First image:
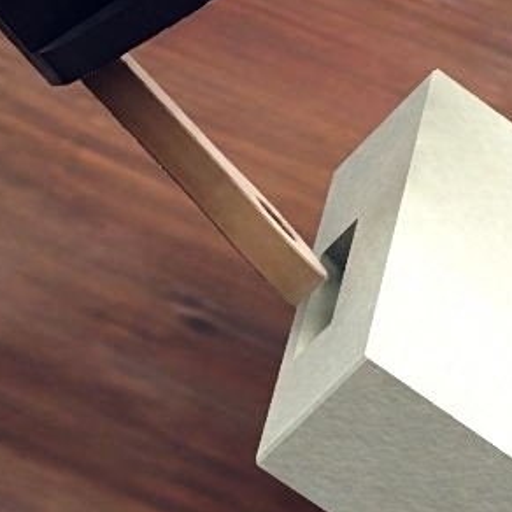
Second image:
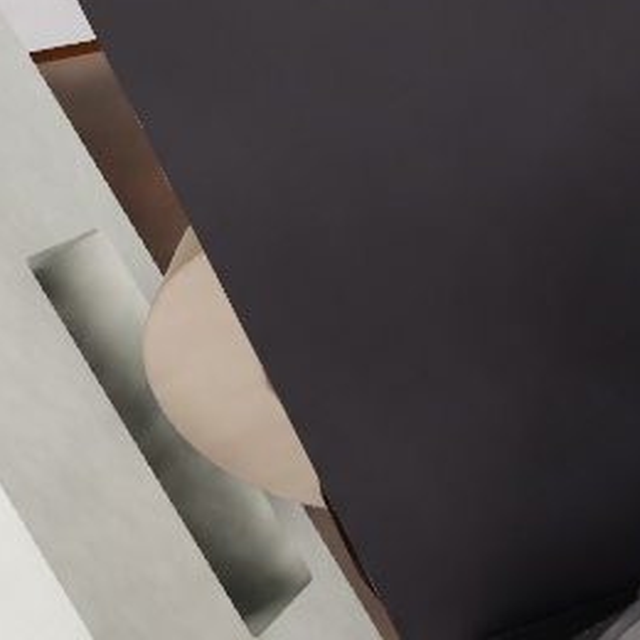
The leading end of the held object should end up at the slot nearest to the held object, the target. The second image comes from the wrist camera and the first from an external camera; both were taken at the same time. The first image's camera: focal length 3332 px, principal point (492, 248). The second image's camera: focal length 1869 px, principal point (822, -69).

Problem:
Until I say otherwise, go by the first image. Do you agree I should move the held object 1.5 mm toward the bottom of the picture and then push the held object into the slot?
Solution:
No. That move goes the wrong way. Swing the held object's rear end 12° toward the bottom of the picture, pivoting on its leading end. Turn it 27° clockwise, as seen from its rear end. Move the held object 1.5 mm toward the top of the picture. Then slide it straight in.
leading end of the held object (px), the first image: (312, 289)
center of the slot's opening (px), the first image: (326, 287)
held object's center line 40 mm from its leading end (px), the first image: (141, 106)
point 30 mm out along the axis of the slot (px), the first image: (173, 181)
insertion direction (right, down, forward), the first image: [0.78, 0.56, 0.29]
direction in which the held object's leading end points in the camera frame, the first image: [0.65, 0.71, 0.27]
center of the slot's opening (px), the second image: (174, 424)
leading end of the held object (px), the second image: (201, 404)
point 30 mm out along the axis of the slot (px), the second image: (553, 195)
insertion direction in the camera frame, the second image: [-0.85, 0.52, 0.11]
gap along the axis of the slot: 1.4 mm
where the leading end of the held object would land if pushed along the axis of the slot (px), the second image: (184, 414)
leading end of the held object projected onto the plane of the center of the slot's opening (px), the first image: (319, 294)
